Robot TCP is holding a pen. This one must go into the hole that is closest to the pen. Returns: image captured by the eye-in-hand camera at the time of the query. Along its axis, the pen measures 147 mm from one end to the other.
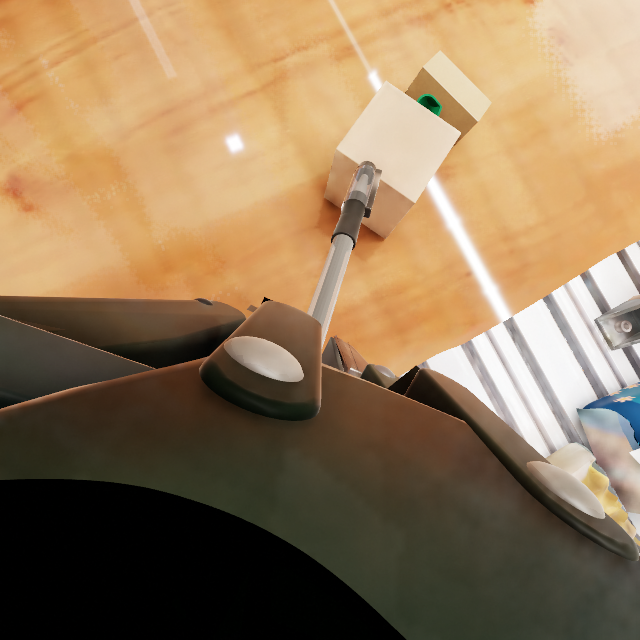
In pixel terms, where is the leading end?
[369, 170]
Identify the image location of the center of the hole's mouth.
[428, 107]
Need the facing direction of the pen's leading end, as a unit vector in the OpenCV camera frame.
[0.24, -0.75, 0.61]
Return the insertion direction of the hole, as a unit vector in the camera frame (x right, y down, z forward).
[0.52, -0.70, 0.49]
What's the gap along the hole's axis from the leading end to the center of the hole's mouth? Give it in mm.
104.6 mm
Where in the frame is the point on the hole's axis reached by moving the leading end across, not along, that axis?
[363, 180]
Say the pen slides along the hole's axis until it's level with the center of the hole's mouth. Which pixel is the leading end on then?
[435, 97]
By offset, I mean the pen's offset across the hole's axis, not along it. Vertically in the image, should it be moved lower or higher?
Lower
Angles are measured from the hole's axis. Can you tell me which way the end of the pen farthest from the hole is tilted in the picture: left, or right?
Right
